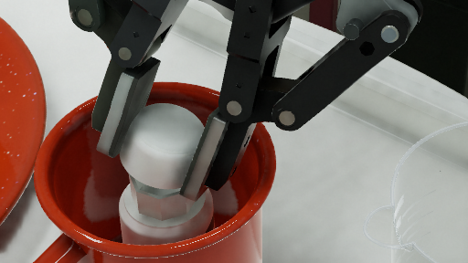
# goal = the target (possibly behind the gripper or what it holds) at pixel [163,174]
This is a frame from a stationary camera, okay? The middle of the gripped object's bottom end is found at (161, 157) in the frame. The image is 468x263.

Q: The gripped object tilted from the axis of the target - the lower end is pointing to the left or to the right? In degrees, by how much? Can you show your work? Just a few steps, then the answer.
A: Lower end at (161, 157)
10 mm back along its center line: (166, 139)
If it were straight, that would be at (159, 138)
The difference has a component of 7.2 px to the right
At about 2.68 px/mm, that's 7.2 / 2.68 = 2.7 mm
Its top leans asin(2.7 / 10) = 16° that way, so its lower end points to the left
Answer: 16 degrees left

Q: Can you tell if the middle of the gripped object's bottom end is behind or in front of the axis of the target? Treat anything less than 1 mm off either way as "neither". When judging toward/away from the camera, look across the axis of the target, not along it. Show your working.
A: Lower end at (161, 157), target at (163, 174)
Gap along the axis ≈ 10.8 mm
Pushed straight on, it lands at (163, 177)
Its miss has a component of 2.9 px toward the viewer
Scale that way ≈ 1.85 px/mm
Offset = 2.9 / 1.85 = 1.6 mm
Answer: In front

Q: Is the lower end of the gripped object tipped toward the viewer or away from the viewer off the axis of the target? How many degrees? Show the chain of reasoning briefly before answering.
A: Lower end at (161, 157)
10 mm back along its center line: (166, 139)
If it were straight, that would be at (159, 138)
The difference has a component of 0.7 px toward the viewer
At about 1.85 px/mm, that's 0.7 / 1.85 = 0.4 mm
Its top leans asin(0.4 / 10) = 2° that way, so its lower end points away from the viewer
Answer: 2 degrees away
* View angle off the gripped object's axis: 45 degrees
